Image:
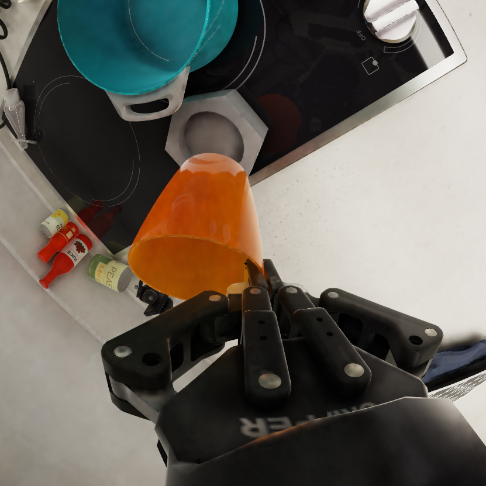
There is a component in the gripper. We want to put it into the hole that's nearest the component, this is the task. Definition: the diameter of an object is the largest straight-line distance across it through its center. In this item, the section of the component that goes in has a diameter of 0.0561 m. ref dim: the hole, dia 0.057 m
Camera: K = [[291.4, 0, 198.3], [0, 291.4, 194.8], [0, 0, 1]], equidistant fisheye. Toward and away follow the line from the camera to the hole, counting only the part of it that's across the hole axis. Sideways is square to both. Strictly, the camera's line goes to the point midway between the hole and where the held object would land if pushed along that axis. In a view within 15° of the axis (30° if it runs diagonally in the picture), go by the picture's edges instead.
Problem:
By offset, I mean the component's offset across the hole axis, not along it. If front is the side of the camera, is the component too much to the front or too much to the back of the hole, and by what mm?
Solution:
Too much to the back, 2.0 mm.

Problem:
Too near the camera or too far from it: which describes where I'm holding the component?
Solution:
Too far from it.

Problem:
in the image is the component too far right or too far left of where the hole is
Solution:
too far right

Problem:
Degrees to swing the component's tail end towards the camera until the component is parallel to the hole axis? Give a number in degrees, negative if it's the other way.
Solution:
+4.9

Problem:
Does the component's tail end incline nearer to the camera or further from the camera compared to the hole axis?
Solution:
Further

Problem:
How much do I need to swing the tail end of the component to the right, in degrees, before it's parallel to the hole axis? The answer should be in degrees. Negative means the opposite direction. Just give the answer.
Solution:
-16.6

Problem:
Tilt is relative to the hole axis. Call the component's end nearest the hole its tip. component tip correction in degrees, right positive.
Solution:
16.6
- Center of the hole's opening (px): (209, 144)
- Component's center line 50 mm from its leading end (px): (202, 235)
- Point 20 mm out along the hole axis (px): (200, 154)
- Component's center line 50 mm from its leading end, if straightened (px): (185, 219)
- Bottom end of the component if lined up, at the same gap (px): (194, 161)
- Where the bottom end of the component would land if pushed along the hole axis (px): (226, 160)
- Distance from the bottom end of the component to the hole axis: 18.8 mm
